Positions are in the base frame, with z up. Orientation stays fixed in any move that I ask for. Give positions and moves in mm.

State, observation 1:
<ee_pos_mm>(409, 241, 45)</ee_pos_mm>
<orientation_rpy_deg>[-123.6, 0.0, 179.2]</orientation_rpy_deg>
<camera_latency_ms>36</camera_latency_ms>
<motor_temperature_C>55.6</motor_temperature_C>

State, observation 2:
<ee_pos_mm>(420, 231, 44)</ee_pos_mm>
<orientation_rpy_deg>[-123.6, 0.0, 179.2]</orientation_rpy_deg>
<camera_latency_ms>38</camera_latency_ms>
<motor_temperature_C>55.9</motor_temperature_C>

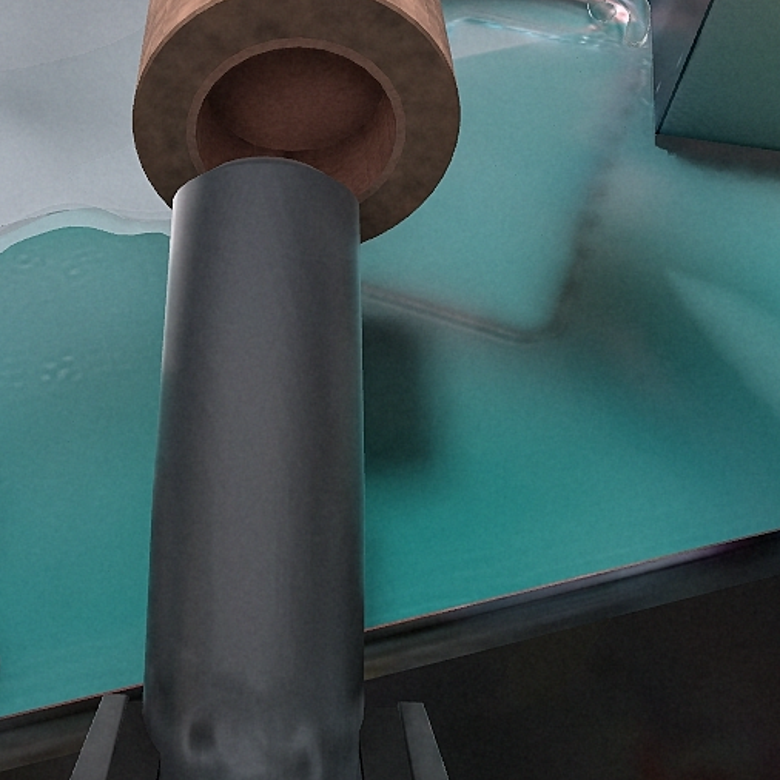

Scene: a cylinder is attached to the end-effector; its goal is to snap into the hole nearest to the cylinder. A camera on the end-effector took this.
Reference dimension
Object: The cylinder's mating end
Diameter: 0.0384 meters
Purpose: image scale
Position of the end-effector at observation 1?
(409, 241, 45)
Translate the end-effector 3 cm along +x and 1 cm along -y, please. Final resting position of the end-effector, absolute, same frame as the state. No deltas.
(450, 221, 44)
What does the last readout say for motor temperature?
55.9 C
